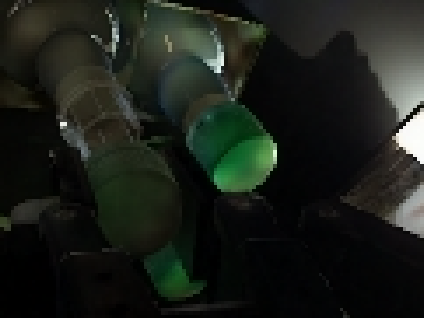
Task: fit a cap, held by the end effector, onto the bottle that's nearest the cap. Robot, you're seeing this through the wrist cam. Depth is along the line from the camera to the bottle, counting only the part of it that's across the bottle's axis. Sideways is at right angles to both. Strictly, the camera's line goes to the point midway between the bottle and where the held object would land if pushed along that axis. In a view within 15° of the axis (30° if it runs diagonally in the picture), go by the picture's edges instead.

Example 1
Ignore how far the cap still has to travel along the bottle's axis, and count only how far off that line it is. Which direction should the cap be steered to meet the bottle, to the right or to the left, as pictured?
It should be steered to the right.

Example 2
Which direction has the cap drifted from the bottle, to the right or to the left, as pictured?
It has drifted to the left.

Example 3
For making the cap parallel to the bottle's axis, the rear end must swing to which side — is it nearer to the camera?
no

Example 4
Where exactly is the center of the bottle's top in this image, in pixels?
(109, 140)

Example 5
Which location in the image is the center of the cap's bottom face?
(121, 182)

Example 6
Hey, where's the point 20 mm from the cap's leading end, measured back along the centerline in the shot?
(136, 218)

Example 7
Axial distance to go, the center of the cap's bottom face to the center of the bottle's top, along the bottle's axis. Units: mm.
17.8 mm

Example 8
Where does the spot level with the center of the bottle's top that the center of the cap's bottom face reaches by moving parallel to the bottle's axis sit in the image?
(102, 143)

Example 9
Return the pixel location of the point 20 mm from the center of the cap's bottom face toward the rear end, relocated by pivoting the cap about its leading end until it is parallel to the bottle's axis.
(145, 234)
